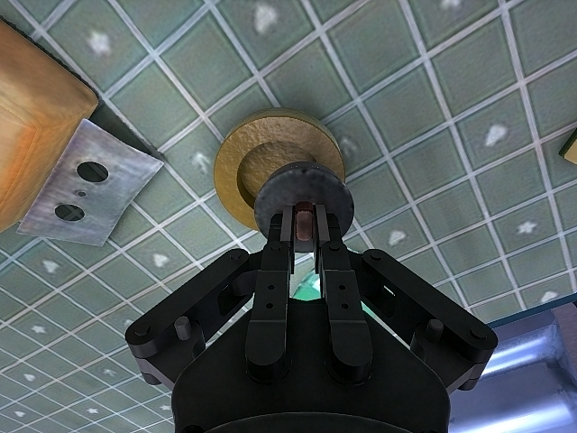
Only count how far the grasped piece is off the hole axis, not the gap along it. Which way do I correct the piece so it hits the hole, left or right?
left
